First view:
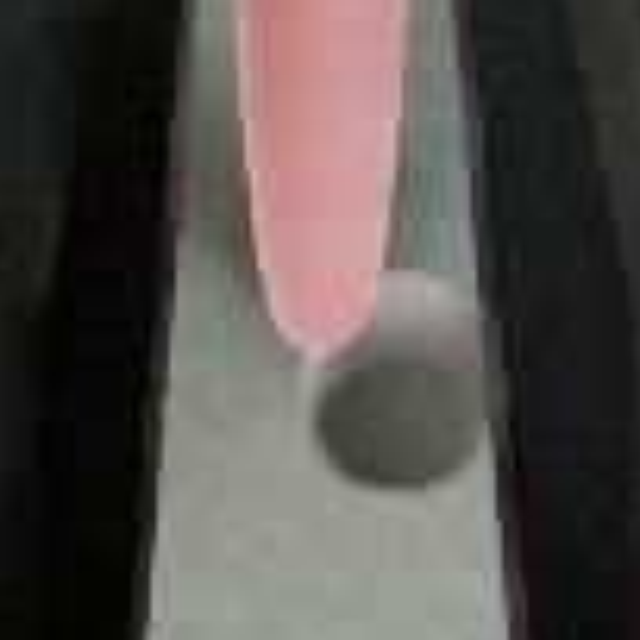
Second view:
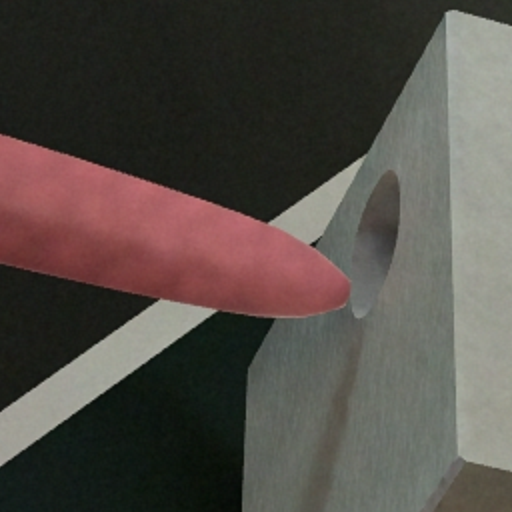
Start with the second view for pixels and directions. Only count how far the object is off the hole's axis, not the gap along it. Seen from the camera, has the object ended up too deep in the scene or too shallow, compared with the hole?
Too shallow

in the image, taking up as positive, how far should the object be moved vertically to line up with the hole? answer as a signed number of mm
+5.1 mm

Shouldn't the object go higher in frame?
Yes
